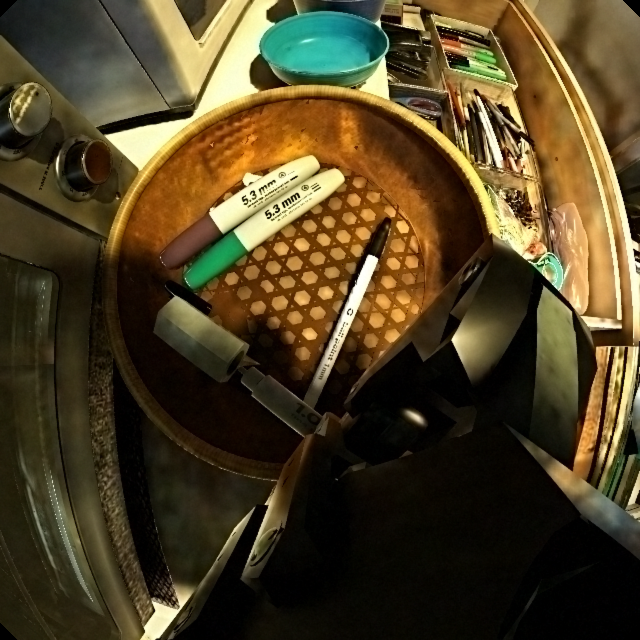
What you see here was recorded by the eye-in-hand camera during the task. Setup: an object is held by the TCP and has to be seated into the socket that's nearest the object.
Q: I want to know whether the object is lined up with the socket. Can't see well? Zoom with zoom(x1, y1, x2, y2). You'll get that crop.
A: zoom(200, 300, 360, 460)
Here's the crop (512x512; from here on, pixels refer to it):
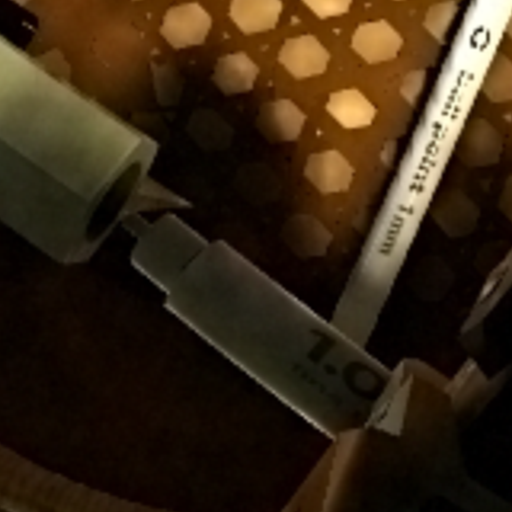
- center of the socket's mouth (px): (112, 203)
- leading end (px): (125, 215)
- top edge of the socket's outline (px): (140, 161)
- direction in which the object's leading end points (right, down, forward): [-0.79, -0.58, 0.22]
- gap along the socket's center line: 3 mm
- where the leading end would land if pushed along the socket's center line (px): (108, 203)
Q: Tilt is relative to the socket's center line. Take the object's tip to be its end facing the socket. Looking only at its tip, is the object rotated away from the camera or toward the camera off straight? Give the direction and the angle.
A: Away from the camera, 7.6°
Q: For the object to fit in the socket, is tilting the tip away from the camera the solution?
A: No
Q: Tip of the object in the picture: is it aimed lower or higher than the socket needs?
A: higher
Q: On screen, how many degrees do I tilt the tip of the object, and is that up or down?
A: 6.6°, down
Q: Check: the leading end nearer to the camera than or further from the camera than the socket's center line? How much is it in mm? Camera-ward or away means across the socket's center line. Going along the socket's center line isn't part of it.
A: 2 mm nearer
